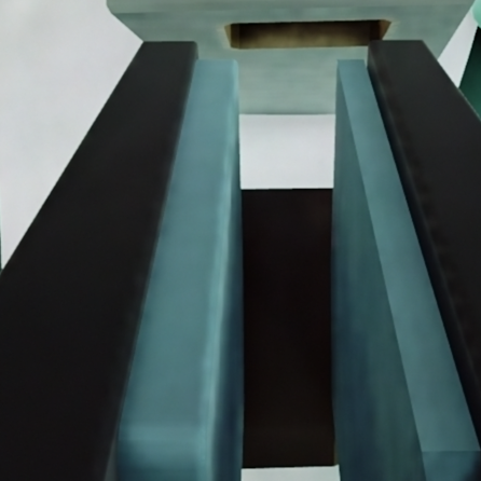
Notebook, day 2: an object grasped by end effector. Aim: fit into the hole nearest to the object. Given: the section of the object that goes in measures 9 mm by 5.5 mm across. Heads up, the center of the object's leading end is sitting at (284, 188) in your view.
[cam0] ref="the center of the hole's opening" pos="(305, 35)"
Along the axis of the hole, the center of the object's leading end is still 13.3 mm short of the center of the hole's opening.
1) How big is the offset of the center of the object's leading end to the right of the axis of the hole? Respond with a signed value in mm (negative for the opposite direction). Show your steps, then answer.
Leading end at (284, 188), hole at (305, 35)
Gap along the axis ≈ 13.3 mm
Pushed straight in, it lands at (282, 34)
Its miss has a component of 23.1 px to the left
Scale that way ≈ 11.49 px/mm
Offset = 23.1 / 11.49 = 2.0 mm
=> -2.0

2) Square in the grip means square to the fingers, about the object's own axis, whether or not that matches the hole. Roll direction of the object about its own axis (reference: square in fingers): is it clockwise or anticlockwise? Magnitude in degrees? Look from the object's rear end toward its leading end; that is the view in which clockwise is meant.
2° clockwise

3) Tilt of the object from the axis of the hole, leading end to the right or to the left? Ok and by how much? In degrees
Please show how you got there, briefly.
Leading end at (284, 188)
20 mm back along its center line: (286, 423)
If it were straight, that would be at (286, 425)
The difference has a component of 0.5 px to the right
At about 11.81 px/mm, that's 0.5 / 11.81 = 0.0 mm
Its rear end leans asin(0.0 / 20) = 0° that way
=> 0°

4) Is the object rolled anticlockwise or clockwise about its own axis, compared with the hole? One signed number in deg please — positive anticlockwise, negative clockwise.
-7
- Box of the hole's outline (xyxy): [214, 19, 392, 49]
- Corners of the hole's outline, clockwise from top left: (214, 23), (392, 19), (385, 46), (231, 49)
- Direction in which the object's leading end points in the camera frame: [-0.01, -1.00, 0.04]
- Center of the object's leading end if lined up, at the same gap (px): (307, 187)
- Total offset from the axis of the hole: 2.1 mm
